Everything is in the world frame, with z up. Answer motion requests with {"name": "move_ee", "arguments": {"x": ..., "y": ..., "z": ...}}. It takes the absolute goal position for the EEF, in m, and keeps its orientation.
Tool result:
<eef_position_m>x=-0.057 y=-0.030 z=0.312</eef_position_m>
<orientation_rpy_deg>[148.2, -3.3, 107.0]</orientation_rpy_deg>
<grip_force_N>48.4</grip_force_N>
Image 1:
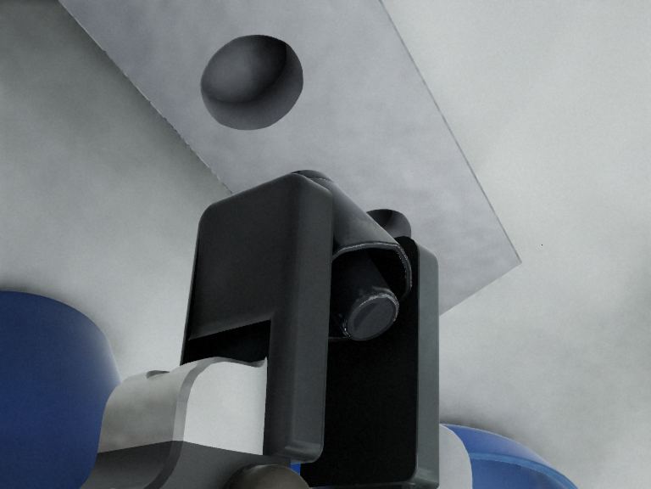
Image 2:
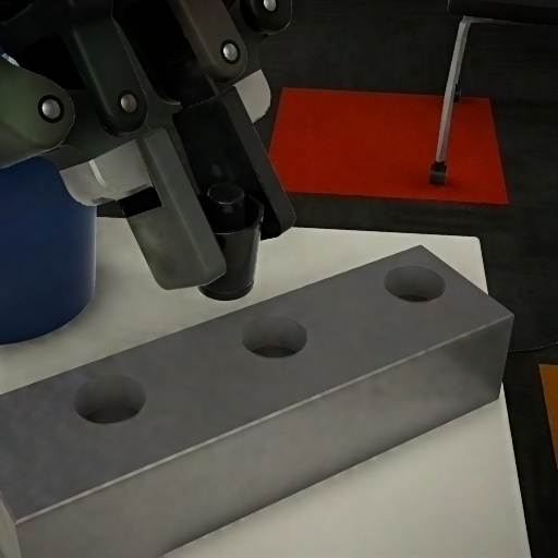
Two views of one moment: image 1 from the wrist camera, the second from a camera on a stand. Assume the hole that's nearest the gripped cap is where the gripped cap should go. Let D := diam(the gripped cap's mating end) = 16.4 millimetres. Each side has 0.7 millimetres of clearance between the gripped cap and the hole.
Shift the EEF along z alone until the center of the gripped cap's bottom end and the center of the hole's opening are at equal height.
{"name": "move_ee", "arguments": {"x": -0.057, "y": -0.030, "z": 0.293}}

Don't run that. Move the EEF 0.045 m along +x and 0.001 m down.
{"name": "move_ee", "arguments": {"x": -0.012, "y": -0.030, "z": 0.311}}
